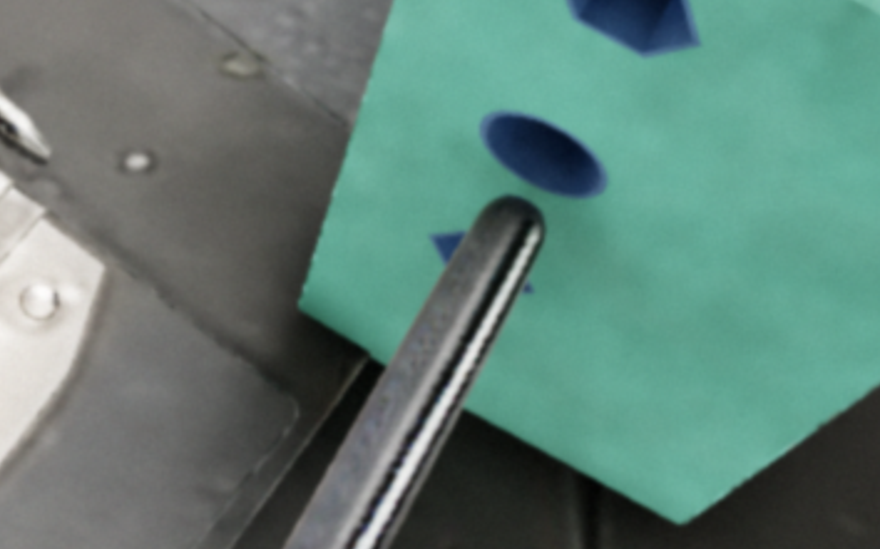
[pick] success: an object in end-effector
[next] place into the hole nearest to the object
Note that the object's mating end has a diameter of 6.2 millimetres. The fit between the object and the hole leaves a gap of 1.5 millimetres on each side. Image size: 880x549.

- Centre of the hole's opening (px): (542, 155)
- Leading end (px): (526, 201)
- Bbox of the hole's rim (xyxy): [485, 115, 600, 194]
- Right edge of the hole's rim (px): (599, 185)
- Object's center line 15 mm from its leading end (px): (433, 371)
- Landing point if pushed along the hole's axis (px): (537, 181)
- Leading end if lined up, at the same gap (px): (531, 175)
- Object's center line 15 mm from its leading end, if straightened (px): (436, 368)

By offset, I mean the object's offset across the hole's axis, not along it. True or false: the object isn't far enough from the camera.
False

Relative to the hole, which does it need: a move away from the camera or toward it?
toward

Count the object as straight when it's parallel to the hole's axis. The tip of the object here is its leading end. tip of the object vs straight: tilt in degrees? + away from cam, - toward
-4°
